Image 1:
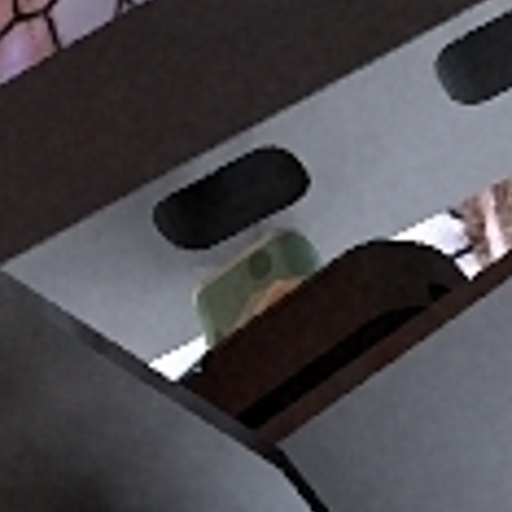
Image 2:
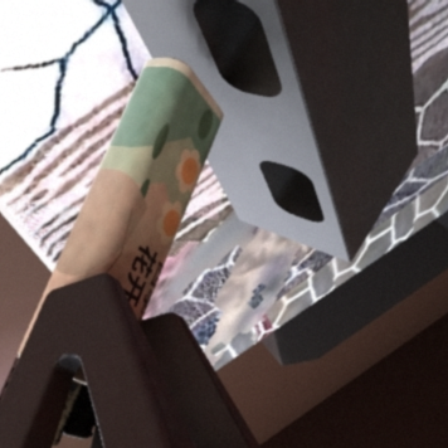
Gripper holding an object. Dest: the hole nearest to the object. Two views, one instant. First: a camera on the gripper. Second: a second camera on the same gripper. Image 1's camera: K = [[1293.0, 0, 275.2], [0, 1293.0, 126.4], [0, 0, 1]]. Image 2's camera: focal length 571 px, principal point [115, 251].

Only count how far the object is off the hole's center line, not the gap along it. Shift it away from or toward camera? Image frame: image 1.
Toward
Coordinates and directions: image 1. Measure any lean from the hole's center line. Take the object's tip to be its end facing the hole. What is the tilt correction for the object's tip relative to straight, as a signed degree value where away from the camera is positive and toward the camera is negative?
-11.7°
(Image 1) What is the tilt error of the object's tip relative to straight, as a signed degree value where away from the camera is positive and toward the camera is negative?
+11.7°
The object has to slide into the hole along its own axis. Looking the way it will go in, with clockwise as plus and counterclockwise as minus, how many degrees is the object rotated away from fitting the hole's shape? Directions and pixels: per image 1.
-4.0°
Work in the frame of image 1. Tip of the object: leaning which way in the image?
Left
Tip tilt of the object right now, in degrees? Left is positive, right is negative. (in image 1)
+3.5°
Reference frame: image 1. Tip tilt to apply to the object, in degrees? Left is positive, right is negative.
-3.5°
